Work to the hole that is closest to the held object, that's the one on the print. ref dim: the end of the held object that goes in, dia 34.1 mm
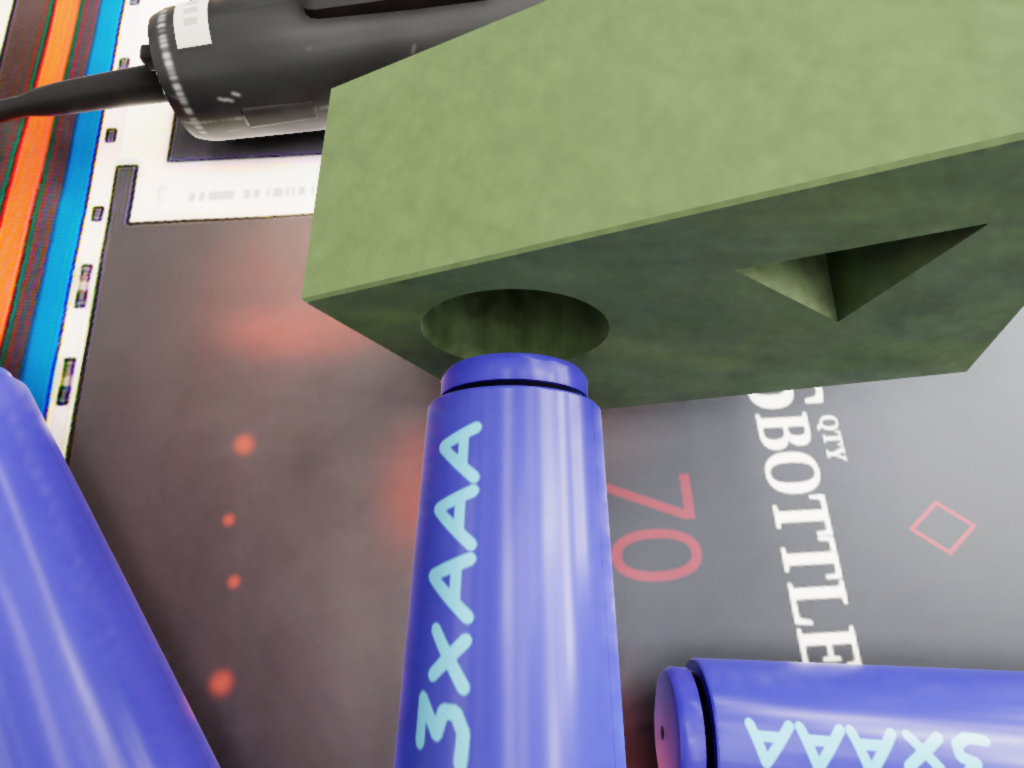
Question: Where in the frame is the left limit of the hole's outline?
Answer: (421, 331)
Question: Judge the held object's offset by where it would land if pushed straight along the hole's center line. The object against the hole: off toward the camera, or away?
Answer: away
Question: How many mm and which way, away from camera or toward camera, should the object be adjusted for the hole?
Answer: 2.0 mm toward the camera.
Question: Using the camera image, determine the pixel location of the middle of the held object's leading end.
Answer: (514, 371)
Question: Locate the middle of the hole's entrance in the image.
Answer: (515, 332)
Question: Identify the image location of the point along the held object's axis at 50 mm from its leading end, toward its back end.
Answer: (511, 658)
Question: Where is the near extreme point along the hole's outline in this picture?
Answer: (515, 289)
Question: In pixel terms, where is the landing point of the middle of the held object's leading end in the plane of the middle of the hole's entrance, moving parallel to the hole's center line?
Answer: (515, 337)
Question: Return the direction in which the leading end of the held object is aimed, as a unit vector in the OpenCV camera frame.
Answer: [0.01, -0.95, 0.31]
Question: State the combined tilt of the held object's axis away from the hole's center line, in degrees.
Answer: 0°
